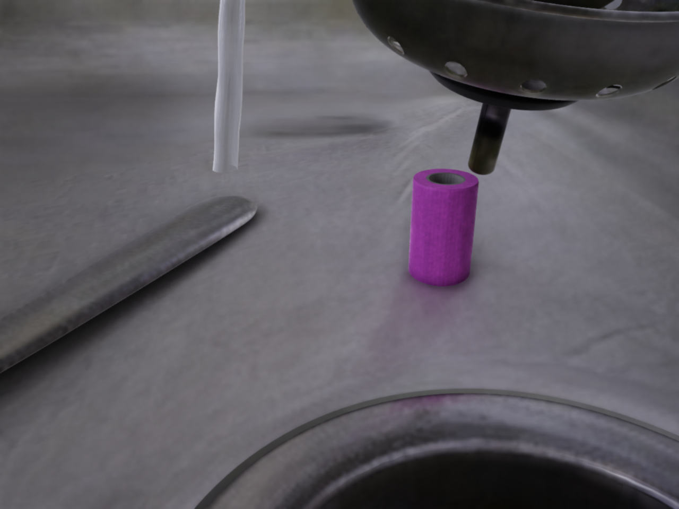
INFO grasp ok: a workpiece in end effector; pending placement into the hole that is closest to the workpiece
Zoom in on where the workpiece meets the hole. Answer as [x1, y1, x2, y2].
[390, 70, 610, 290]
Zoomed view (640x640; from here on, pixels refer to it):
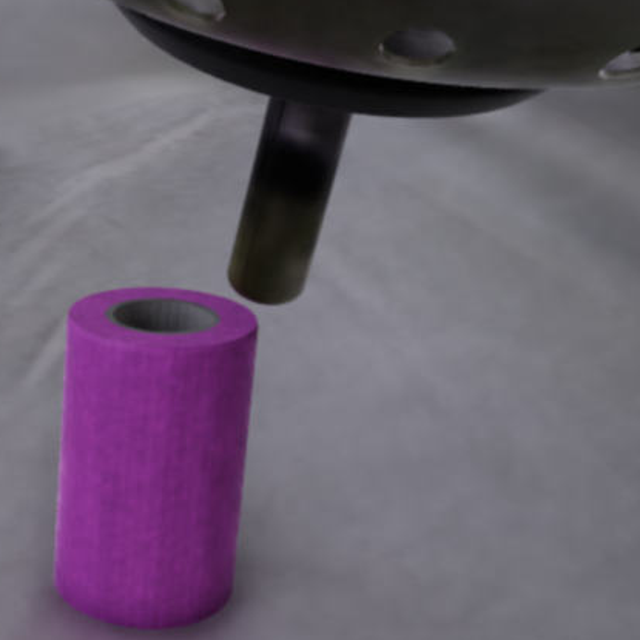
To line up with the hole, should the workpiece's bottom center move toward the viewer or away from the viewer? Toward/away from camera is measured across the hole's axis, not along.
away
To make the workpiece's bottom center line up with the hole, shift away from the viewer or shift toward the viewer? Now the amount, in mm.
away, 4 mm
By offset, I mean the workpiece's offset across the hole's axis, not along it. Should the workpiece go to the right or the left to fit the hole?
It should go to the left.
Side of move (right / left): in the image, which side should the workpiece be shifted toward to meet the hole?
Left
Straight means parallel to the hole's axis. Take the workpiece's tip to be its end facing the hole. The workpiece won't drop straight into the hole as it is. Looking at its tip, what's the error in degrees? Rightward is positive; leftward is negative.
-7°
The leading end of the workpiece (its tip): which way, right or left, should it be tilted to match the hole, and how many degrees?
Right, 7°
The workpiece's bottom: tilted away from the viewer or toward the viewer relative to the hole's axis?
away
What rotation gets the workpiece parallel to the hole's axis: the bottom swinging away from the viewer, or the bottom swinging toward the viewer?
toward
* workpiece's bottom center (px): (262, 291)
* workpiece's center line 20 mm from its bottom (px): (318, 76)
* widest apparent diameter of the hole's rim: 99 px
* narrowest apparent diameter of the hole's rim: 31 px
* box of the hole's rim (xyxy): [113, 300, 212, 332]
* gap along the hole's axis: 4 mm
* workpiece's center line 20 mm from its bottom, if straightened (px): (285, 57)
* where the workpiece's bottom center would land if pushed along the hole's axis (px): (258, 335)
